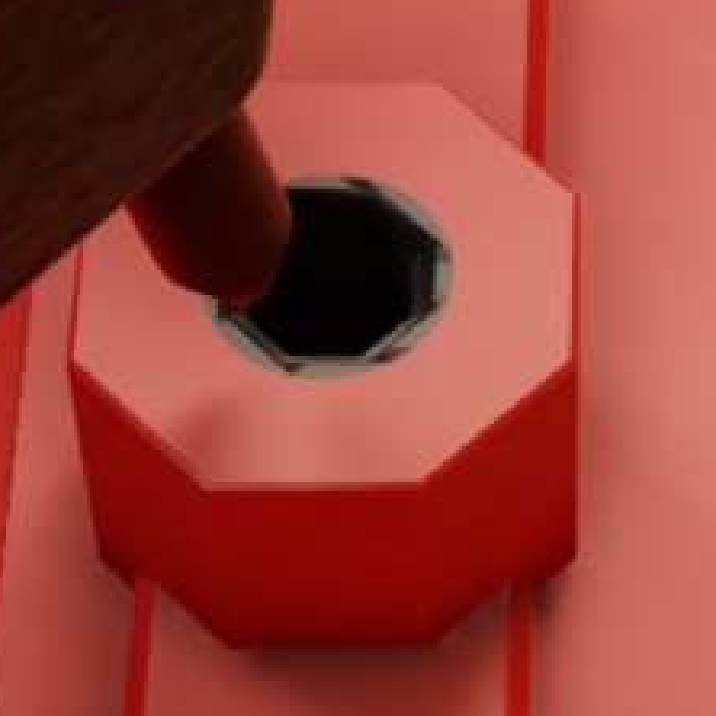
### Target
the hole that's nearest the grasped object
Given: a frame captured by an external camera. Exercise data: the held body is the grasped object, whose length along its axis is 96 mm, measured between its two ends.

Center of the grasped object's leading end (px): (245, 279)
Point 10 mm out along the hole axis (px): (317, 143)
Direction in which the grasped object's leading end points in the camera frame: [-0.02, 0.42, 0.91]
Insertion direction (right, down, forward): [-0.12, 0.61, 0.79]
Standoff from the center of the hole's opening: 5.1 mm
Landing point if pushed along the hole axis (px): (252, 344)

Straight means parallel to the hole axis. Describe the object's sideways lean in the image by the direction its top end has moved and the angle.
Left, 7.8°

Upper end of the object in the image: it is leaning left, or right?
left

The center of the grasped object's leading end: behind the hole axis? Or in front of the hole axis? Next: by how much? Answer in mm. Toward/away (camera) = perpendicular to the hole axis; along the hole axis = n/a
In front, 3.3 mm

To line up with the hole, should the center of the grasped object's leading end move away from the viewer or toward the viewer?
Away

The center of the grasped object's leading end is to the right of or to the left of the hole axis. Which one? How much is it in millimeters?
Left, 3.5 mm

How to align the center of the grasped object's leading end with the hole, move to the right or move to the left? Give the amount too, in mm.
Right, 3.5 mm

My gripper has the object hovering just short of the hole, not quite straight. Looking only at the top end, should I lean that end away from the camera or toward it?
Away from the camera.

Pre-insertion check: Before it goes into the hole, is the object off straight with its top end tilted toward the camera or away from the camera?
Its top end is tilted 11.4° toward the camera.
